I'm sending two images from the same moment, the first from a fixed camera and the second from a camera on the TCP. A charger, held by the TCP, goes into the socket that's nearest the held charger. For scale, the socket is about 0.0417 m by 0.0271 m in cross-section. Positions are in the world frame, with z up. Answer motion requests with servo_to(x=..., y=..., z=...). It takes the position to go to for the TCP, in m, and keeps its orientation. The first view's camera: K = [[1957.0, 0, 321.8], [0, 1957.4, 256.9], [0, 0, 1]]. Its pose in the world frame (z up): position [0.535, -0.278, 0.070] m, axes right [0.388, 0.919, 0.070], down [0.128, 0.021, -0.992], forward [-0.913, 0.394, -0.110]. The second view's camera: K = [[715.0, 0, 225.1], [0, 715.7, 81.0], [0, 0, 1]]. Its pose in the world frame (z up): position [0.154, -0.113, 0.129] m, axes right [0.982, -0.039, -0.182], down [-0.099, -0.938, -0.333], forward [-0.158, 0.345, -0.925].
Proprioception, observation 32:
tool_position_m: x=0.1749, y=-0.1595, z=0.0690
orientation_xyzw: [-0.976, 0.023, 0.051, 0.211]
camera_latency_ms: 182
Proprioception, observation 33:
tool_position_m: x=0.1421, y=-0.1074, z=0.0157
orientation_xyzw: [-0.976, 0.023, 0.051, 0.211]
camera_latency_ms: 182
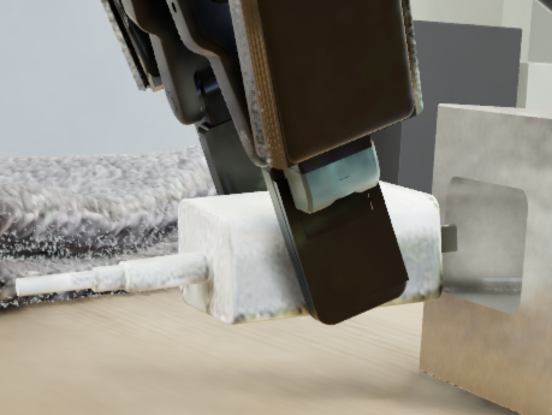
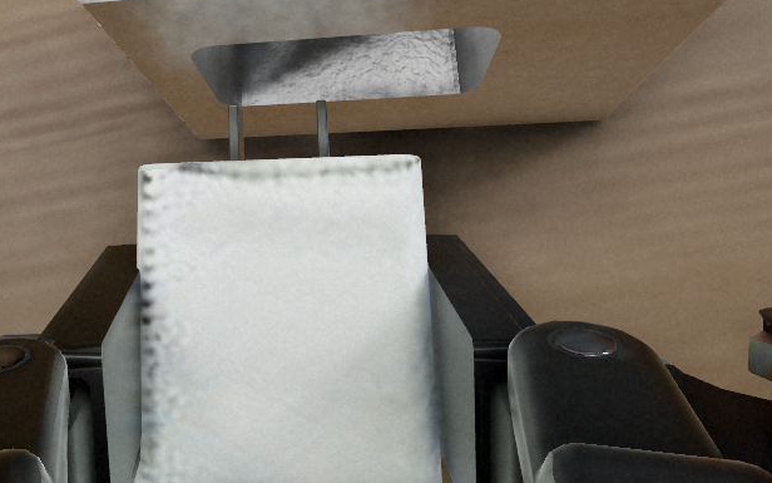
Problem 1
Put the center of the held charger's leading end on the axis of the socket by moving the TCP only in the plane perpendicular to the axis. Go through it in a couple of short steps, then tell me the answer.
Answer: Now at x=0.1421, y=-0.1074, z=0.0157
Move by x=0.0096, y=-0.0004, z=-0.0008
x: 0.1421 + 0.0096 = 0.1517
y: -0.1074 - 0.0004 = -0.1078
z: 0.0157 - 0.0008 = 0.0149
Final answer: servo_to(x=0.1517, y=-0.1078, z=0.0149)
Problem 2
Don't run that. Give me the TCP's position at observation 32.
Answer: x=0.1749, y=-0.1595, z=0.0690
